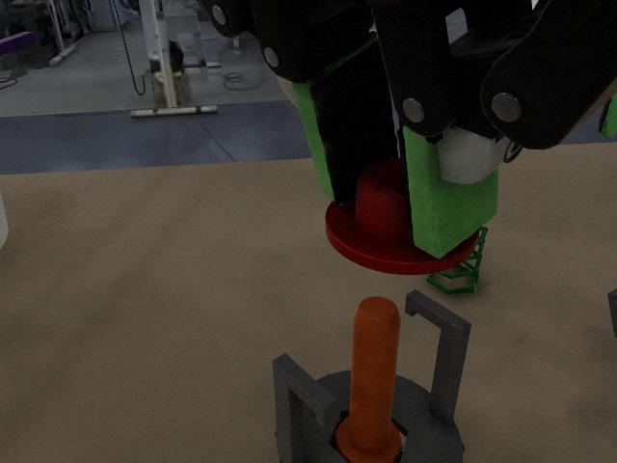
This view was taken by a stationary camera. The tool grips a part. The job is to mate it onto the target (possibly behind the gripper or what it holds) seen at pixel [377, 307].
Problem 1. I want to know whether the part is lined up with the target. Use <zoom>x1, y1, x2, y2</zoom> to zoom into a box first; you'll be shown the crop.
<zoom>250, 120, 520, 390</zoom>
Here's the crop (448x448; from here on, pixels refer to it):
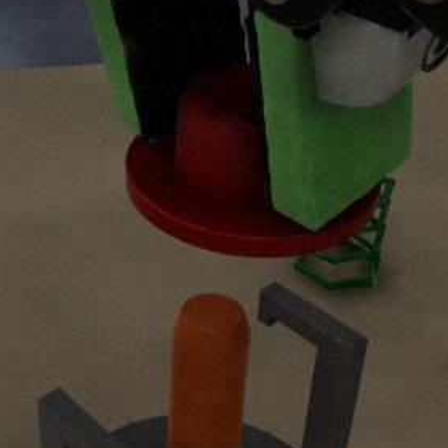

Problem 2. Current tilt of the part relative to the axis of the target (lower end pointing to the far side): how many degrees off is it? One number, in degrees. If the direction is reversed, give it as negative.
2

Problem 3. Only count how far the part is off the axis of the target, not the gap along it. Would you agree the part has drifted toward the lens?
No
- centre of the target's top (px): (212, 311)
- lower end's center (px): (249, 182)
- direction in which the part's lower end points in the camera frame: [0.02, 0.83, 0.56]
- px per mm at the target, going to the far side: 3.6
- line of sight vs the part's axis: 56°
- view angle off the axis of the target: 50°
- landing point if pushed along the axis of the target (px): (238, 310)
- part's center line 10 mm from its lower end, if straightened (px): (254, 127)
